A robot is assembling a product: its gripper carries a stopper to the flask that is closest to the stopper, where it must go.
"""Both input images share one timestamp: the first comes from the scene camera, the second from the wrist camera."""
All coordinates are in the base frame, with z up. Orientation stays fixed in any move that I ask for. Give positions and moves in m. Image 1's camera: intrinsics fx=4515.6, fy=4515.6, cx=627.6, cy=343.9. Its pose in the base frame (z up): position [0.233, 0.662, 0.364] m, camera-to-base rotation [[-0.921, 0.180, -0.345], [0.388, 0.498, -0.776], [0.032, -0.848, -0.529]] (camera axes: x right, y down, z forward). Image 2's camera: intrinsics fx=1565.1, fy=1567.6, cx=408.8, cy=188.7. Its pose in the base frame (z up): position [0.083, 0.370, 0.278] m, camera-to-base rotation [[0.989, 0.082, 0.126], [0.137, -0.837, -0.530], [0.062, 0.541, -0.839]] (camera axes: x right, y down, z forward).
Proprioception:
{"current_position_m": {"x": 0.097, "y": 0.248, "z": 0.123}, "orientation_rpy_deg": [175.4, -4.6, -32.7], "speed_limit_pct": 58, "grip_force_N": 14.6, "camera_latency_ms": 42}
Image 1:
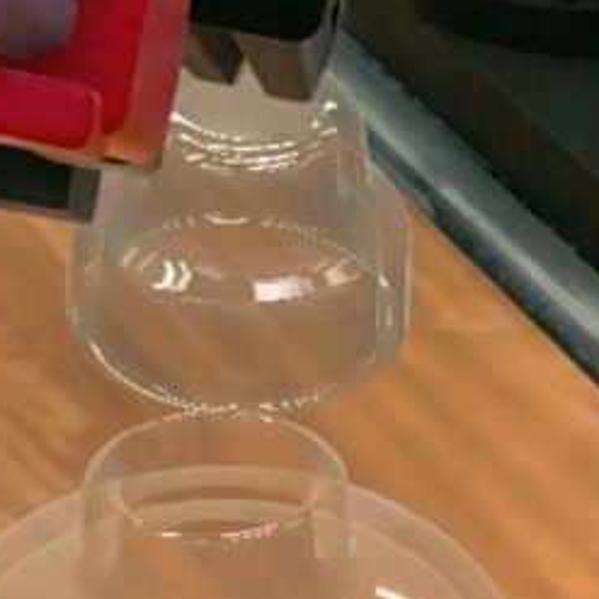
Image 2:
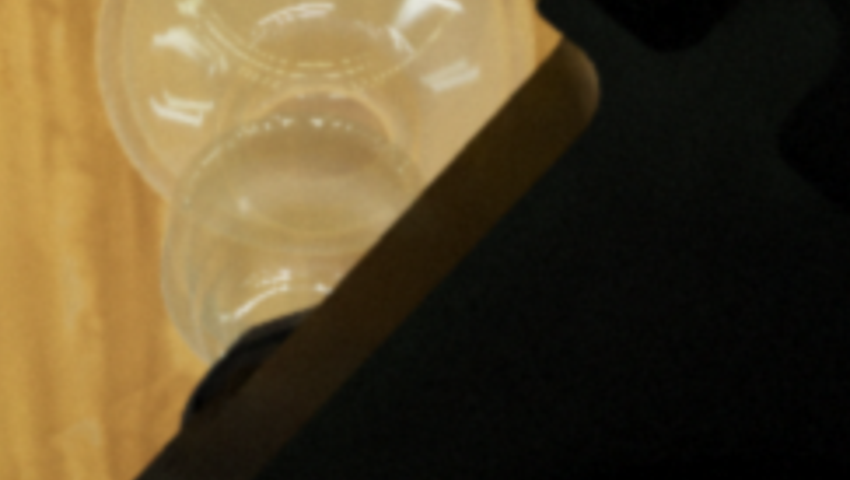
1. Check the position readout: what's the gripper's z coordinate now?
0.123 m

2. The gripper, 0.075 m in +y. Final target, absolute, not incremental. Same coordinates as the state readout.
{"x": 0.097, "y": 0.323, "z": 0.123}
